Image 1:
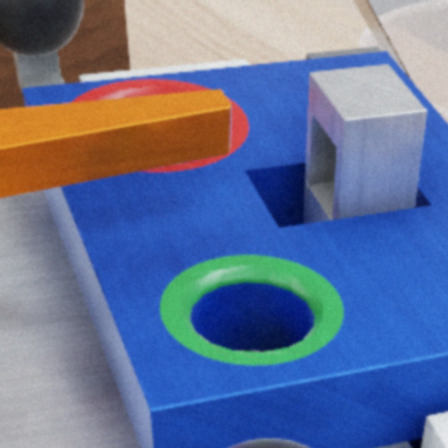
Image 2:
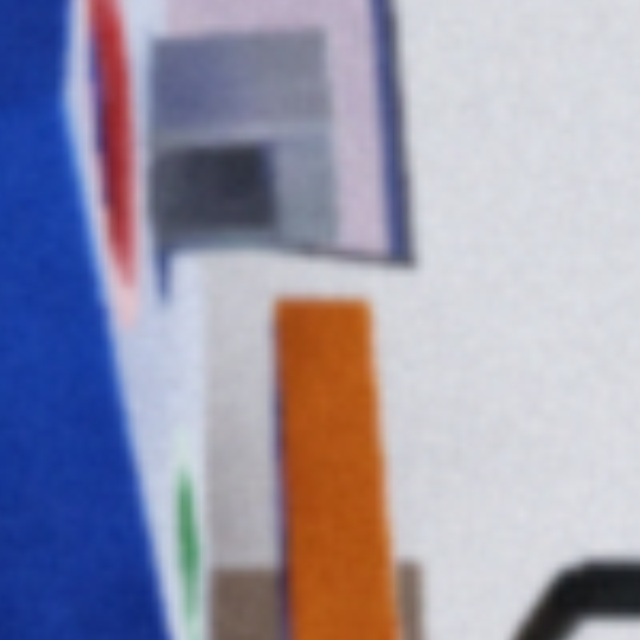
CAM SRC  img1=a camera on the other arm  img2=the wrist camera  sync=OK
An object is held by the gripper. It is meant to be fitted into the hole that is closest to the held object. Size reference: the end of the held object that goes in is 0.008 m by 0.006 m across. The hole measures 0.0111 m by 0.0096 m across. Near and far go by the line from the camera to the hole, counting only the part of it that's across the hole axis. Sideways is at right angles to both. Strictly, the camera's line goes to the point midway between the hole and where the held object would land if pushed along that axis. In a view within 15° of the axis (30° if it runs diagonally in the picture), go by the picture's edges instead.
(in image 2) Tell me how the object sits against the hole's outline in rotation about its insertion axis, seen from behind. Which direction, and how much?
Clockwise, 6 degrees

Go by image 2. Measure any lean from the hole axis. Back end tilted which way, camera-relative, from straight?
Away from the camera.

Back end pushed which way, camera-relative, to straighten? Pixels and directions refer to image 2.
Toward the camera.

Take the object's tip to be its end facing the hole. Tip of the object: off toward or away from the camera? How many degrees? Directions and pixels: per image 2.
Toward, 7°

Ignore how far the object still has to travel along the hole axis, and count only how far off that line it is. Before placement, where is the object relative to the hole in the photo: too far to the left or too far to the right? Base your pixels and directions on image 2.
It's too far to the right.
